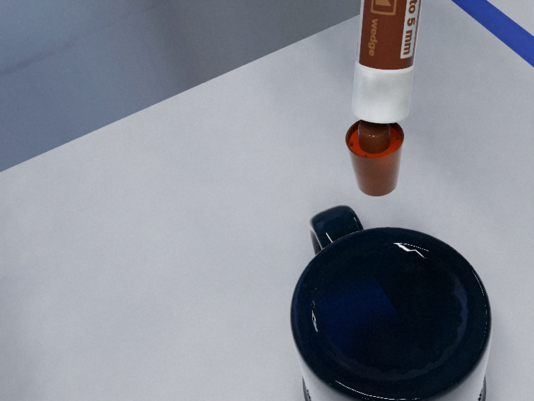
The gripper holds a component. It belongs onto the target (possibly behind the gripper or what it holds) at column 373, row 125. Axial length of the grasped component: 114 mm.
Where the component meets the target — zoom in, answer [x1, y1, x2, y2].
[280, 0, 480, 200]
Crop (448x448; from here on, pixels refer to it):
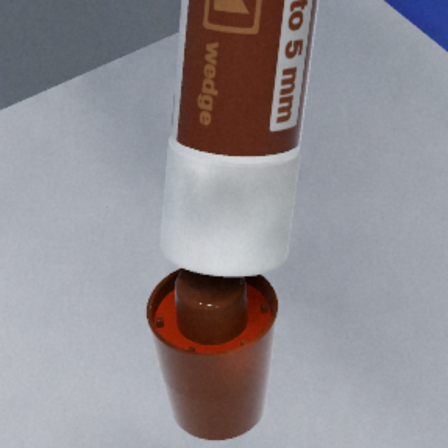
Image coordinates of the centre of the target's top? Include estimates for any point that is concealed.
x=209, y=281
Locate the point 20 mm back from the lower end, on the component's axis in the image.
x=237, y=113
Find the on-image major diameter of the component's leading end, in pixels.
128
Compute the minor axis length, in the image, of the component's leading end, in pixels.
48
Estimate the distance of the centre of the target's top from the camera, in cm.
20.3 cm
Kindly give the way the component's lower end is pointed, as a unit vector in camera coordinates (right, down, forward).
[-0.01, 0.86, 0.51]
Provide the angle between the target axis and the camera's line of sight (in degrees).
44
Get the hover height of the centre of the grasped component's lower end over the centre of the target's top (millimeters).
3.9
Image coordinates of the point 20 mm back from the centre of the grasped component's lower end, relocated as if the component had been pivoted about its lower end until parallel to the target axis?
x=217, y=142
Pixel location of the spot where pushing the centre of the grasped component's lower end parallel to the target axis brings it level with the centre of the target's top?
x=224, y=272
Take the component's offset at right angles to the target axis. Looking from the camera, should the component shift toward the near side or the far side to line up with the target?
Near side
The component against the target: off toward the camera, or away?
away
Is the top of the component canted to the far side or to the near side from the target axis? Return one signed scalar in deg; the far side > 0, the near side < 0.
22
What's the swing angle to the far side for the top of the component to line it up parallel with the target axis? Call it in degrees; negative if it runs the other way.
-22
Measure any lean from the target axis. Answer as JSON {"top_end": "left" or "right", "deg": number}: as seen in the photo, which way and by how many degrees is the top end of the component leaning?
{"top_end": "right", "deg": 9}
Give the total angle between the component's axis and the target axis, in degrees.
24
